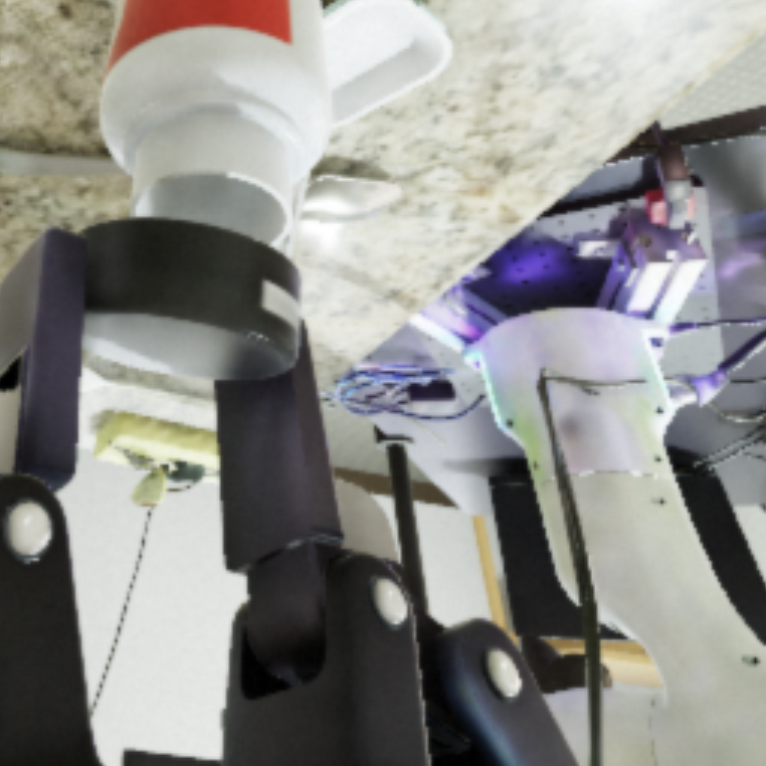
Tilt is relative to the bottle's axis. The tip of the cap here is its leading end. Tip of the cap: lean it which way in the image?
Left

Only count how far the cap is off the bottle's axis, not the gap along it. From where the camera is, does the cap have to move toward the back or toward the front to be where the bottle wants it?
back

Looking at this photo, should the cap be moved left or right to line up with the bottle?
It should be moved right.

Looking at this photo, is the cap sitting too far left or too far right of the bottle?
It's sitting too far left.

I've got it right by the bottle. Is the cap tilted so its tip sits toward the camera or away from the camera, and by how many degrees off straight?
Tip toward the camera, 9°
